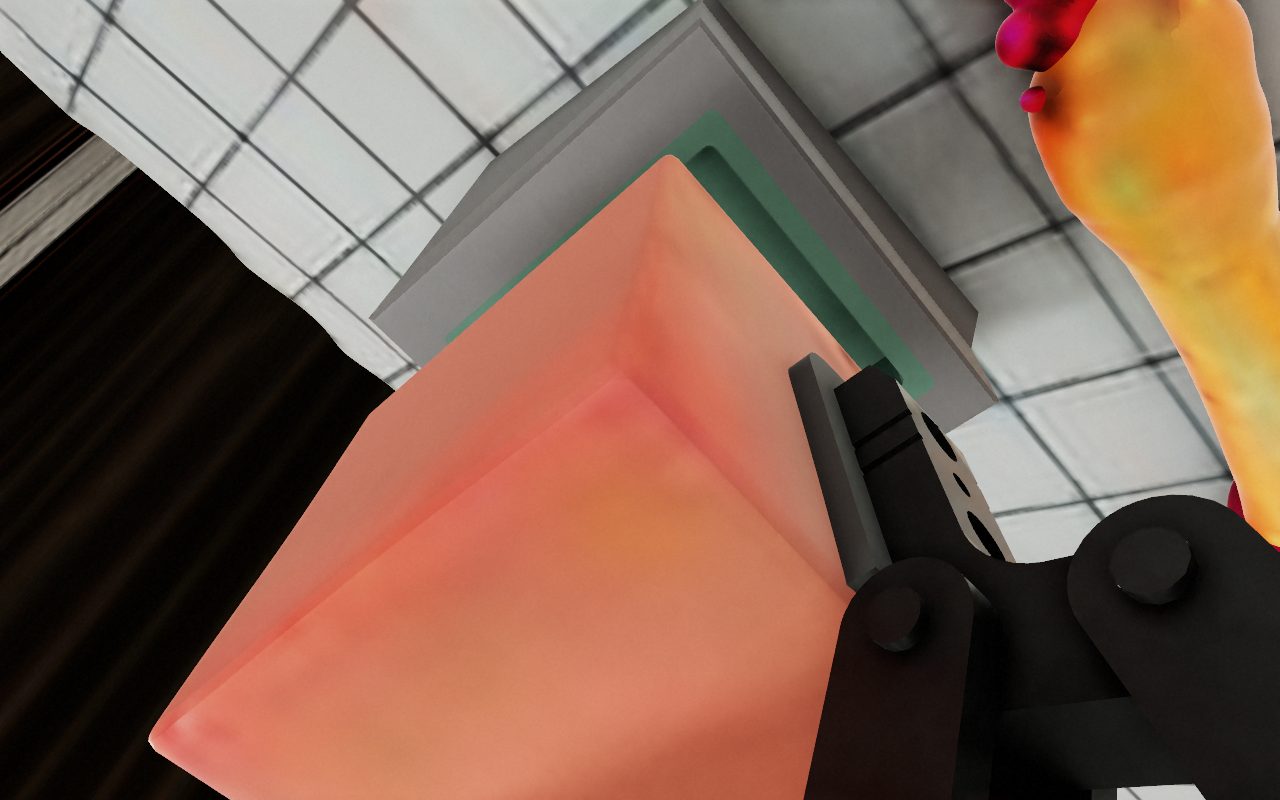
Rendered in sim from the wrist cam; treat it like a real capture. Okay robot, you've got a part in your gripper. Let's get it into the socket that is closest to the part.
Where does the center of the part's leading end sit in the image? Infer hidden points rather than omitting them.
[651, 439]

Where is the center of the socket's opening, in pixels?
[688, 362]

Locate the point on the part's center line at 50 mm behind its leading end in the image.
[625, 658]

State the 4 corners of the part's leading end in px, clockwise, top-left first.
[365, 415], [671, 147], [945, 464], [637, 652]

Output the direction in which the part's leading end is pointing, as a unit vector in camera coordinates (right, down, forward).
[0.08, -0.49, 0.87]

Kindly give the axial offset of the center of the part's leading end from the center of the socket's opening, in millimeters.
54.6 mm

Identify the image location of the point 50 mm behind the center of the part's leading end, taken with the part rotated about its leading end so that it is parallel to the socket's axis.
[625, 657]

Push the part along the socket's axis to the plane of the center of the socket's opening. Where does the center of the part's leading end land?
[667, 309]

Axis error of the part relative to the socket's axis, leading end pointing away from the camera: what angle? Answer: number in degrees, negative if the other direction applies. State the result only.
0

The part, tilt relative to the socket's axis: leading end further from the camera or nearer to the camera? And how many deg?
0°

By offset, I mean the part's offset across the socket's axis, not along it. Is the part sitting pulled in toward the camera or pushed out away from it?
Pulled in toward the camera, 12.6 mm.

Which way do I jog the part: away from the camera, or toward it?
away

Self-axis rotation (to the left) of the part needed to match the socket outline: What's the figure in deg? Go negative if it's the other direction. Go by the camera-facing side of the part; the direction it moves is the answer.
-1
